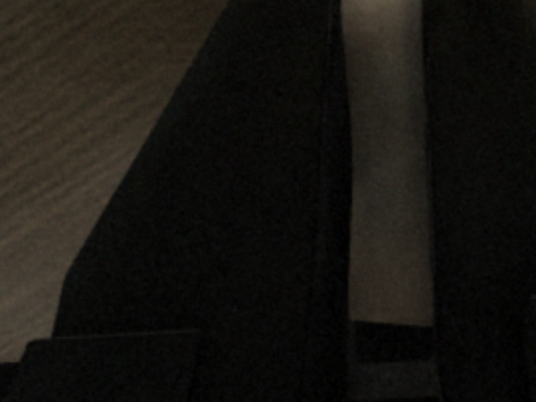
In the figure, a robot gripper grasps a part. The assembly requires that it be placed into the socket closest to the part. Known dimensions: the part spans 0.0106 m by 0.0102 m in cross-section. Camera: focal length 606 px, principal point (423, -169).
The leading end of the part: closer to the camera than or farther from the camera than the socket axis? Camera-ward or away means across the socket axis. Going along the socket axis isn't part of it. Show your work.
Leading end at (401, 294), socket at (388, 313)
Gap along the axis ≈ 6.2 mm
Pushed straight in, it lands at (404, 333)
Its miss has a component of 22.3 px closer to the camera
Scale that way ≈ 8.14 px/mm
Offset = 22.3 / 8.14 = 2.7 mm
Final answer: Closer
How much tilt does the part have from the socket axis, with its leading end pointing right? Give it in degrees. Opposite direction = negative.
-3
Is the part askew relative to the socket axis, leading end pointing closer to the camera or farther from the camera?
Closer
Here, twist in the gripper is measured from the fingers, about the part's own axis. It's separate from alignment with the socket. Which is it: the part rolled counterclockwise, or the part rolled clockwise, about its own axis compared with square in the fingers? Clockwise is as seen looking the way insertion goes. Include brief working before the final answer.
Across its leading end, its midline runs from (360, 290) to (442, 297)
Square in the fingers, that would run from (358, 296) to (443, 291)
So it's rolled about 12° clockwise
Final answer: Clockwise
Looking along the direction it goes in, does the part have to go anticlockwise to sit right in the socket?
Yes
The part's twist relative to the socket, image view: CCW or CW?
CW
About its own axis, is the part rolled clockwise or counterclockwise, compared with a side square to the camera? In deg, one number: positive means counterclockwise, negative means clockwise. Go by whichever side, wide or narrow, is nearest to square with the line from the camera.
-14
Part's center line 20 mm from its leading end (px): (395, 121)
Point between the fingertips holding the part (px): (387, 2)
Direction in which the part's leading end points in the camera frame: [0.04, 1.00, -0.09]
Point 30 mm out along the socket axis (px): (371, 111)
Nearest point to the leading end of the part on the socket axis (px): (385, 274)
